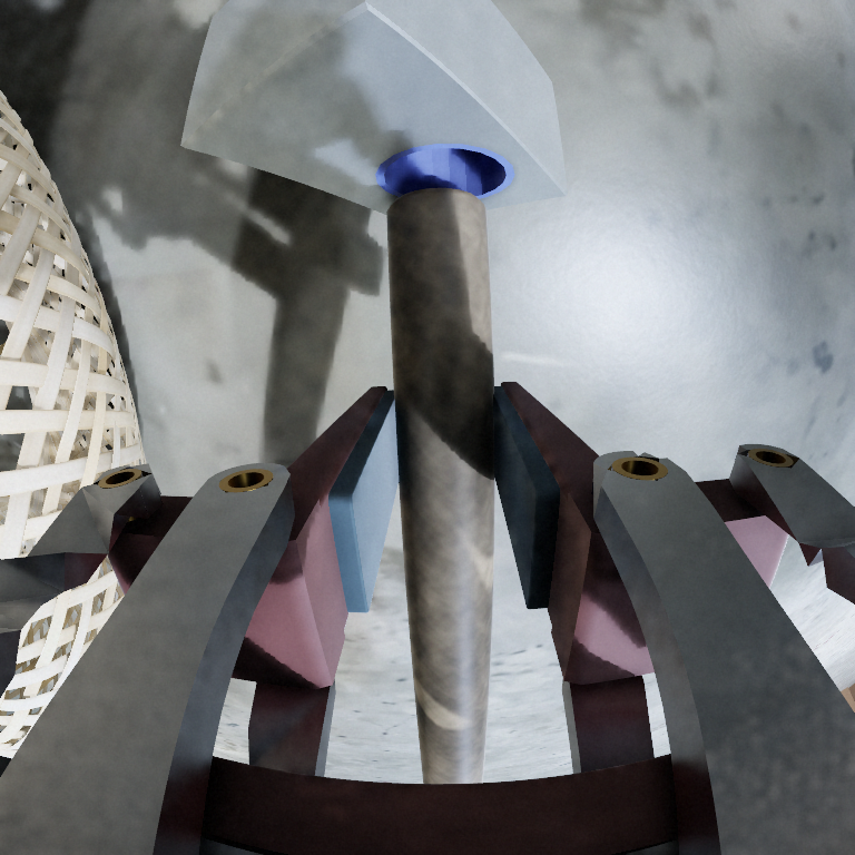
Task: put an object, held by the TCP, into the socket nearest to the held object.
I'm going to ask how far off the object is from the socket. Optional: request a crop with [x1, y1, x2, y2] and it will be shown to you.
[110, 80, 580, 550]
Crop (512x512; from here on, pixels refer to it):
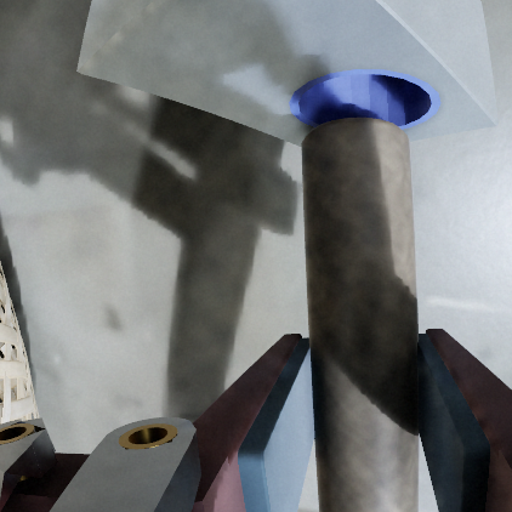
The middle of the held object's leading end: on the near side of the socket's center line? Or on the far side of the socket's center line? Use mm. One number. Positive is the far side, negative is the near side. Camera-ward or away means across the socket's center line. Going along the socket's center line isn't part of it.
14.3
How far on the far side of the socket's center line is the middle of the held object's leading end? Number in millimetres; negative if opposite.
14.3
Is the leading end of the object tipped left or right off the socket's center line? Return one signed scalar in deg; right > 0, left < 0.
-1
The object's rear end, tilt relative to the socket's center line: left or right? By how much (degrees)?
1° right
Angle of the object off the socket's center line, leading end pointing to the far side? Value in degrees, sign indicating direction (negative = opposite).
-1
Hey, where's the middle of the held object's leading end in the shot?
[355, 135]
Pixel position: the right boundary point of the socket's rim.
[431, 106]
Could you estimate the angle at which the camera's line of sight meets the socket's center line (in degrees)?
64
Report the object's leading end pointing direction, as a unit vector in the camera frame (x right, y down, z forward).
[-0.04, -0.99, -0.13]
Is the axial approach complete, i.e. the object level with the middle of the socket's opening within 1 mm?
Yes
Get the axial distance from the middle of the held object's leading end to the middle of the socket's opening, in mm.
0.6
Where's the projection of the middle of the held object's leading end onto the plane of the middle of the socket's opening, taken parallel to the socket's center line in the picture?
[355, 133]
